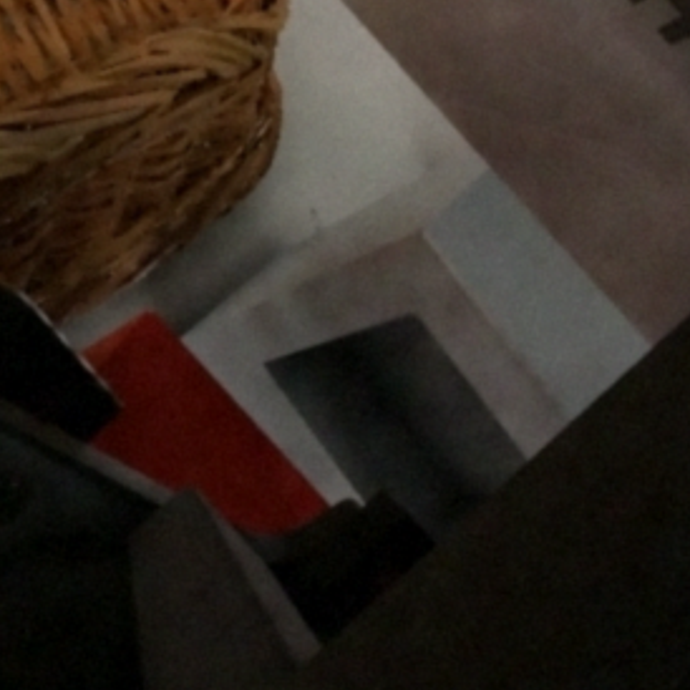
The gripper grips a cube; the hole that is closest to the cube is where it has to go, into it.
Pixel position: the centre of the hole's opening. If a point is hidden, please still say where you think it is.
[410, 451]

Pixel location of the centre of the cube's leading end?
[169, 440]

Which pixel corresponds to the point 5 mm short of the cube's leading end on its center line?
[156, 458]

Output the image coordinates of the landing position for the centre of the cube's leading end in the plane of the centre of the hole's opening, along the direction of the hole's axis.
[261, 355]

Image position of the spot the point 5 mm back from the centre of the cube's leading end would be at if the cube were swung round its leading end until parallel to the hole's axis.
[151, 456]

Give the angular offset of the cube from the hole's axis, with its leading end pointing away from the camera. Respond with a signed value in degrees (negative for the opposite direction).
10

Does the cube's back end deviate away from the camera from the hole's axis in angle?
no

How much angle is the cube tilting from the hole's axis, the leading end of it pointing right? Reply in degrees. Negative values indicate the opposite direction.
-12

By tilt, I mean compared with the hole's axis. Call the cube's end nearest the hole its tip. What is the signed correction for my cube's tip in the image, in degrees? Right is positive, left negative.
12°

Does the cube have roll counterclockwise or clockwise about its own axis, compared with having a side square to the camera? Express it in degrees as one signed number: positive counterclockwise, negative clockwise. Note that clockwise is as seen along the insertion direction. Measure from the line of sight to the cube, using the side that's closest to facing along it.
-18

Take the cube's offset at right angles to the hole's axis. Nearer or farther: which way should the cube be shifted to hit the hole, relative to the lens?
Nearer

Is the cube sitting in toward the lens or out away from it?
out
